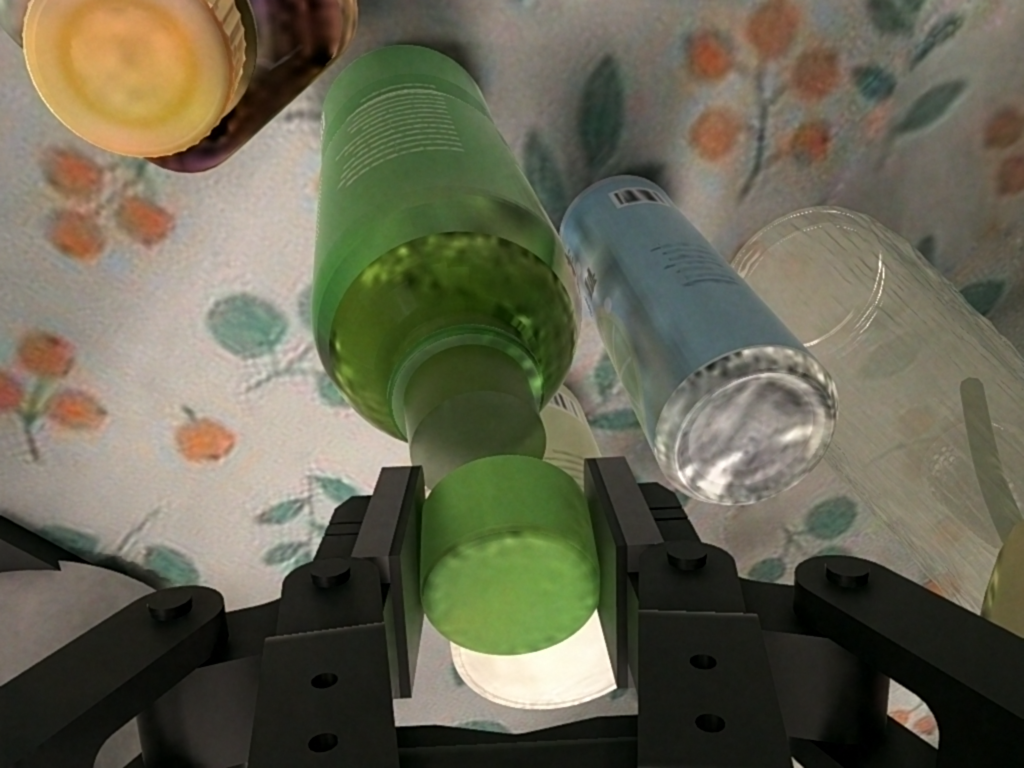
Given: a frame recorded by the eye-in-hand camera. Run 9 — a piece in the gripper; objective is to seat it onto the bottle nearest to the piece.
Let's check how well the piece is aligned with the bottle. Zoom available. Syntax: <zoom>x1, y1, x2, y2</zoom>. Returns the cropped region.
<zoom>360, 280, 710, 630</zoom>
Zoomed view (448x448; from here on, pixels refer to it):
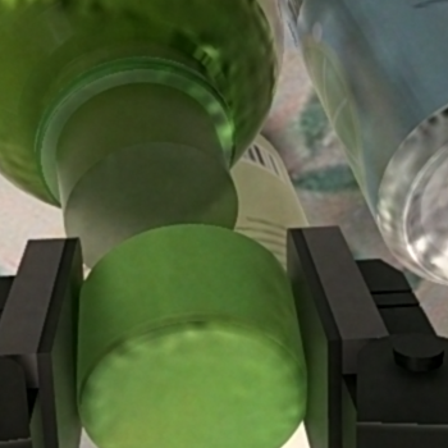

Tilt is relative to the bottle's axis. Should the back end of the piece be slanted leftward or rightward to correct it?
It should be slanted rightward.

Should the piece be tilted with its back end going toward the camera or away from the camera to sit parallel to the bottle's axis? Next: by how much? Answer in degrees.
0 deg

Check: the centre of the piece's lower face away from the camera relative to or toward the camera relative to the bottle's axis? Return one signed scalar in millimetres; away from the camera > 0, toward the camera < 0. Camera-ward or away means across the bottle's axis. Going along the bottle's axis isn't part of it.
1.9
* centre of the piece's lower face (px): (185, 308)
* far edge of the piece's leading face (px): (203, 383)
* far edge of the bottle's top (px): (167, 282)
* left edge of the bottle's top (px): (65, 236)
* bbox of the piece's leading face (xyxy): [76, 222, 292, 385]
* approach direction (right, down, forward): [-0.16, -0.53, 0.83]

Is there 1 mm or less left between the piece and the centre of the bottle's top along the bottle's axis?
no
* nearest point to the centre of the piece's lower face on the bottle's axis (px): (171, 300)
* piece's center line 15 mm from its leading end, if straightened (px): (204, 387)
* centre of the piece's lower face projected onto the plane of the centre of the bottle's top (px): (165, 223)
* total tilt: 6 deg
